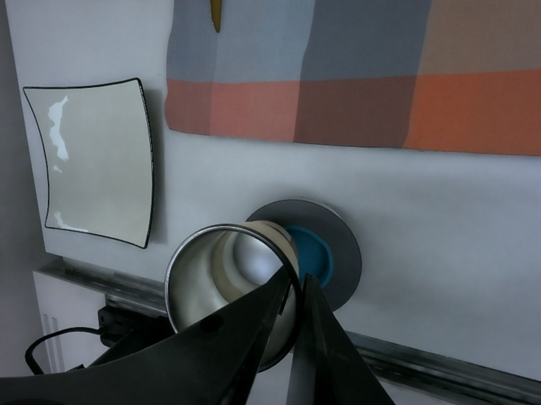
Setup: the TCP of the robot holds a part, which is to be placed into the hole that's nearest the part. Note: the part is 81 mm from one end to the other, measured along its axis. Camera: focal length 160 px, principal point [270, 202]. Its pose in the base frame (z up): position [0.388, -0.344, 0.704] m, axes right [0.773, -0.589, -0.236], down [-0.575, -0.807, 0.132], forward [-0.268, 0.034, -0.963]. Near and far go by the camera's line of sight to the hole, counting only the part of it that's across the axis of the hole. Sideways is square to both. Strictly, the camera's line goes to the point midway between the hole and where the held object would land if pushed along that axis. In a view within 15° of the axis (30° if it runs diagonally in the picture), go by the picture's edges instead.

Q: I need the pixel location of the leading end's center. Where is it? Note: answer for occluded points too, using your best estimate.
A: [263, 252]
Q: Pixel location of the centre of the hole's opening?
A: [292, 261]
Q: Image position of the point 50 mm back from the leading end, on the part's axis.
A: [246, 274]
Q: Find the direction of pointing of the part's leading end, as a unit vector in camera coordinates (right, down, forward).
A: [0.20, 0.01, 0.98]
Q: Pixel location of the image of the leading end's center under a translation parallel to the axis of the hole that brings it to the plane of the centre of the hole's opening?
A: [264, 250]
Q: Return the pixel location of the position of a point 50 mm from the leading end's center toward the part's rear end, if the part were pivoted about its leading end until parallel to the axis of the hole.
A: [244, 283]
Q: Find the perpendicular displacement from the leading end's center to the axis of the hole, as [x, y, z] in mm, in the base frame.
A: [18.0, -24.3, 0.0]
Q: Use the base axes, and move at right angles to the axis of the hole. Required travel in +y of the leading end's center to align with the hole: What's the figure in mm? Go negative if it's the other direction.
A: -24.3
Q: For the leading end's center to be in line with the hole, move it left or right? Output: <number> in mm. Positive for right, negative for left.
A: 30.2
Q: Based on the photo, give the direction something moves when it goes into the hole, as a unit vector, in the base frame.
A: [0.00, 0.00, -1.00]
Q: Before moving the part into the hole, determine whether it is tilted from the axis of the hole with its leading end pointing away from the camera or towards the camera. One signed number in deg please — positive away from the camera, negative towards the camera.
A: 8
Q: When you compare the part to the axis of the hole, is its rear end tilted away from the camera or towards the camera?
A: towards
